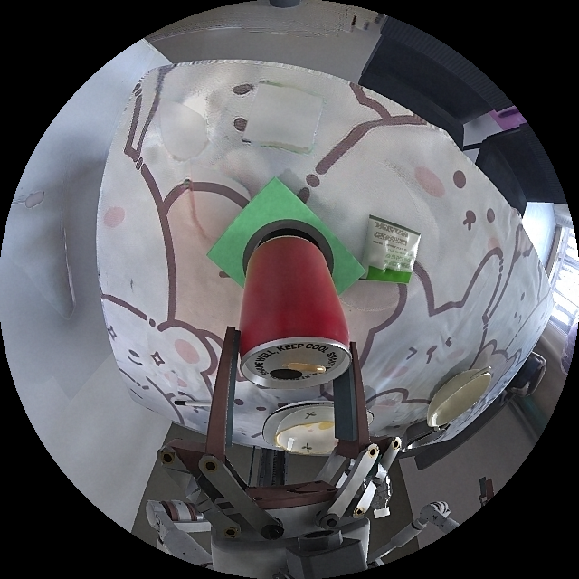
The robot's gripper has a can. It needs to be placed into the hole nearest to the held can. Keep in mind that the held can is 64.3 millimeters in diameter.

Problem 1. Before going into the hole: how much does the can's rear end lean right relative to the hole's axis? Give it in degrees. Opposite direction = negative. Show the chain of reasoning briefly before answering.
Leading end at (286,269)
50 mm back along its center line: (291,315)
If it were straight, that would be at (283,295)
The difference has a component of 9.9 px right
At about 1.62 px/mm, that's 9.9 / 1.62 = 6.1 mm
Its rear end leans asin(6.1 / 50) = 7° that way, so its leading end points left
Final answer: 7

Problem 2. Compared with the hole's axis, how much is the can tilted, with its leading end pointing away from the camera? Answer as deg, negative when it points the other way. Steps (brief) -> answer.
If it were straight, the can would be seen about 18° from end-on
It's seen about 37° from end-on
Its rear end leans 37 - 18 = 19° away from the camera, so its leading end points toward the camera
Final answer: -19

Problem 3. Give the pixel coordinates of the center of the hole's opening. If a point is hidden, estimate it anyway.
(287,265)

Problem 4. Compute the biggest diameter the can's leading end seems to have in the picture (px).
75 px

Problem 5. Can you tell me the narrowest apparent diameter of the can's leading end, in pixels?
60 px

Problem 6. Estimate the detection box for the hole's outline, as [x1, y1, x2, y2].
[251, 228, 325, 299]

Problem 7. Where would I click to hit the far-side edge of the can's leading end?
(282,296)

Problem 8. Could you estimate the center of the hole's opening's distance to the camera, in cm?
17.7 cm

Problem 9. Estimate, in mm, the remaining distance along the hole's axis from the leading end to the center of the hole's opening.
Unclear at this size: probably 5 to 24 mm. A closer look would settle it.
